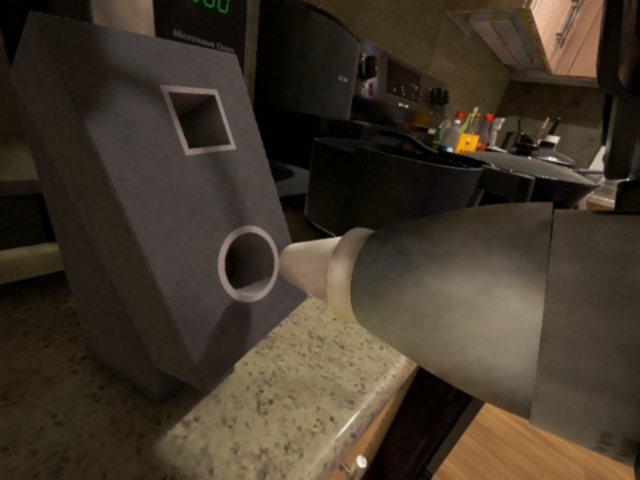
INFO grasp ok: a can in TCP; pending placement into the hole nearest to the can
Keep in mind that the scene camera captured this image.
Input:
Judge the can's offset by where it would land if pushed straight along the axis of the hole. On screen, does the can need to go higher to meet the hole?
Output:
No
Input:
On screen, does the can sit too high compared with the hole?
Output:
Yes
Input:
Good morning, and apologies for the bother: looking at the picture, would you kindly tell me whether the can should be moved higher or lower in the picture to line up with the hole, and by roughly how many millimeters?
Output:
Lower, by 0.9 mm
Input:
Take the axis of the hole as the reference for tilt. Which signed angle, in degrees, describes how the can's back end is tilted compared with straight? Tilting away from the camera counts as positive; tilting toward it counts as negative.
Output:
-4°
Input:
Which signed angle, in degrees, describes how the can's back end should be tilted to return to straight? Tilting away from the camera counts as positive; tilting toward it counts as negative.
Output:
+4°
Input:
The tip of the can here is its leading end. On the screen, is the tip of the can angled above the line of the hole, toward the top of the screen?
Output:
Yes
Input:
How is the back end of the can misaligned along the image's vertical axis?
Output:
Tilted down
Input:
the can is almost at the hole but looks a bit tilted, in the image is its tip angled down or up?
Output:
its tip is angled up.
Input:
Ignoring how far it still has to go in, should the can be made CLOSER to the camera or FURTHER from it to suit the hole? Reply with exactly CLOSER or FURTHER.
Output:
CLOSER
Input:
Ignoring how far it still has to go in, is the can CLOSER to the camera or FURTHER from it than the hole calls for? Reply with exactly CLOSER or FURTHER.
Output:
FURTHER
